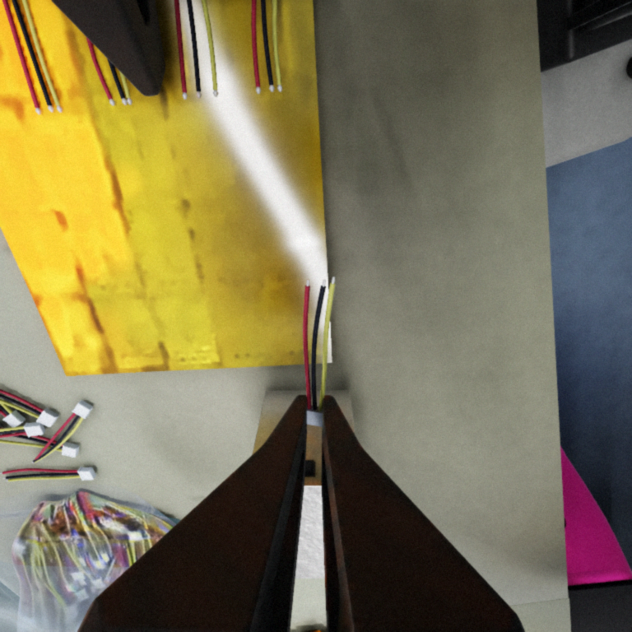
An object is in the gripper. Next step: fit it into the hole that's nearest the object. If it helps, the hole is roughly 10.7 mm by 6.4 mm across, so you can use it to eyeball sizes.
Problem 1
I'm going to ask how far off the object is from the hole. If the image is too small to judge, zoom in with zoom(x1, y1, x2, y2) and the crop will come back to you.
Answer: zoom(200, 330, 370, 500)
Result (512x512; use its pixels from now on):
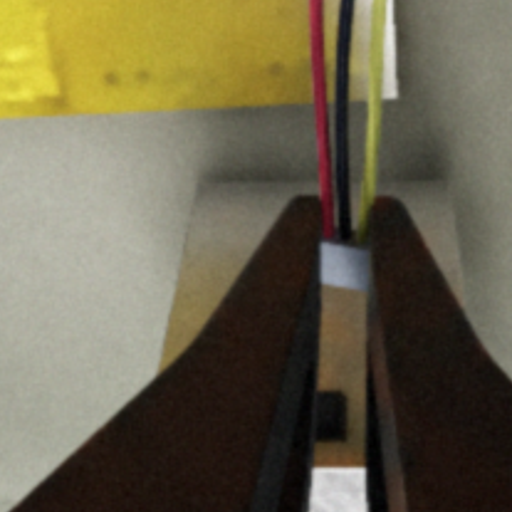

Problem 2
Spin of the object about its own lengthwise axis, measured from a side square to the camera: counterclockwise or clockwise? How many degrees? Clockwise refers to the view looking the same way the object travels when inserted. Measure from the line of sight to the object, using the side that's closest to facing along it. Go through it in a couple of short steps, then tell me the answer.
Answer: Across its leading end, its midline runs from [317, 274] to [372, 285]
Square to the camera, that would run from [316, 279] to [373, 280]
So it's rolled about 13° clockwise
Final answer: clockwise, 13°

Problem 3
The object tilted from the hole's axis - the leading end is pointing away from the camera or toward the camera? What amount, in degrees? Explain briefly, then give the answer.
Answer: If it were straight, the object would be seen about 48° from end-on
It's seen about 43° from end-on
Its back end leans 48 - 43 = 5° toward the camera, so its leading end points away from the camera
Final answer: away, 5°

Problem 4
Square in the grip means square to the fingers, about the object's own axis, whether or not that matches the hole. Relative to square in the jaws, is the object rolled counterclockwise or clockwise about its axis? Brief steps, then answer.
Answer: Across its leading end, its midline runs from [317, 274] to [372, 285]
Square in the fingers, that would run from [316, 279] to [373, 280]
So it's rolled about 12° clockwise
Final answer: clockwise

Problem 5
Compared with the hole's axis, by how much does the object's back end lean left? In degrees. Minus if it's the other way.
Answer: -1

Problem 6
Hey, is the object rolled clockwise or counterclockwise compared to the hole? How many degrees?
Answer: clockwise, 13°

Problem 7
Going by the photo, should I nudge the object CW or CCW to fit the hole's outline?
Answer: Nudge it 13° CCW.
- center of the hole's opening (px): [294, 415]
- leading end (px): [344, 280]
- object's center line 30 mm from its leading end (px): [348, 52]
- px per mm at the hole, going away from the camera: 7.0
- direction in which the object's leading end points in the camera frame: [-0.01, 0.87, 0.50]
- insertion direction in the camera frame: [0.01, 0.90, 0.43]

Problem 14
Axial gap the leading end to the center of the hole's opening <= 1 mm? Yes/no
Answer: no
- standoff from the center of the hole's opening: 19.9 mm
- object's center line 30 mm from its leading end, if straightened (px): [342, 38]
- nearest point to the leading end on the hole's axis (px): [289, 282]
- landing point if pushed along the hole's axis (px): [346, 412]
